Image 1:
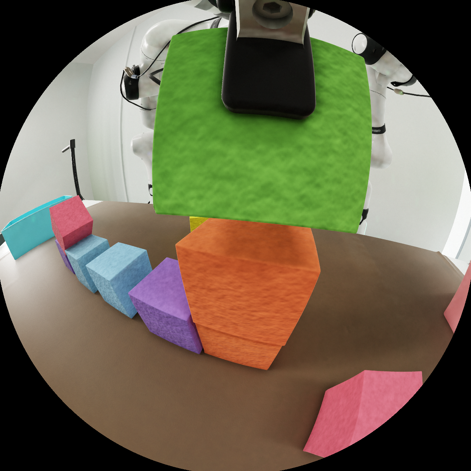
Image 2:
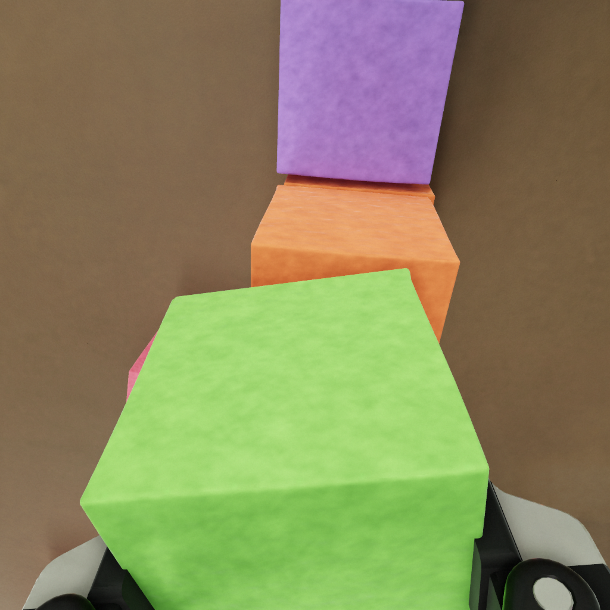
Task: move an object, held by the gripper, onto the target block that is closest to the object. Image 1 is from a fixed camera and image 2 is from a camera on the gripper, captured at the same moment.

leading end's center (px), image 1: [257, 200]
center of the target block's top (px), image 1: [257, 227]
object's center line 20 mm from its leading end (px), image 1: [261, 155]
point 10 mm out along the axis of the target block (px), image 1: [258, 209]
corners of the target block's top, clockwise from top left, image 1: [173, 244], [223, 205], [308, 216], [323, 271]
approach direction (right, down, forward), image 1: [-0.02, 0.89, 0.45]
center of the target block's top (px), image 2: [343, 340]
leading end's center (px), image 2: [306, 371]
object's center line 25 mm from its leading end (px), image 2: [305, 437]
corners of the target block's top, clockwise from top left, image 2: [249, 242], [462, 261], [421, 420], [248, 403]
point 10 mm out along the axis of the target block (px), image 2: [343, 358]
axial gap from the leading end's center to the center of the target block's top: 17 mm
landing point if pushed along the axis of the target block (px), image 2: [309, 338]
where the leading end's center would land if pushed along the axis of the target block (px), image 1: [254, 236]

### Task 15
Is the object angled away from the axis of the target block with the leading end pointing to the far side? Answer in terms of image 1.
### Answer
no

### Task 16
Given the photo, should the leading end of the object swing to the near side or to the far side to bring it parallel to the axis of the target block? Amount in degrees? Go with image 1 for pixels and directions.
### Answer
4 degrees to the far side

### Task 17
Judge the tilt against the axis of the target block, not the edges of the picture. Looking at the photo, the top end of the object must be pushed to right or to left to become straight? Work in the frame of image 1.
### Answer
left

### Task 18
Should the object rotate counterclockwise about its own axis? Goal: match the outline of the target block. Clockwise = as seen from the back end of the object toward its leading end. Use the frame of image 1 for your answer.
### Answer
no

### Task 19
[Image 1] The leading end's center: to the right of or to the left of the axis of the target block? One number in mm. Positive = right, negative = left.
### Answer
-1

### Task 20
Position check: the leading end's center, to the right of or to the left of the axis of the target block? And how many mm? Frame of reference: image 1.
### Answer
1 mm left

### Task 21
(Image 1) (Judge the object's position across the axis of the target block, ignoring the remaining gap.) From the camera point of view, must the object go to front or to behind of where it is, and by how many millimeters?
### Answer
To behind, 11 mm

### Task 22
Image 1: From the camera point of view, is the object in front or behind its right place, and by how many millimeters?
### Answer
In front, 11 mm

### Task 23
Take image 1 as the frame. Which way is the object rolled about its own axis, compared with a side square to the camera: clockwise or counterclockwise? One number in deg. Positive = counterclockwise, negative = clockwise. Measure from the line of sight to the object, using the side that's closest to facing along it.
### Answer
3
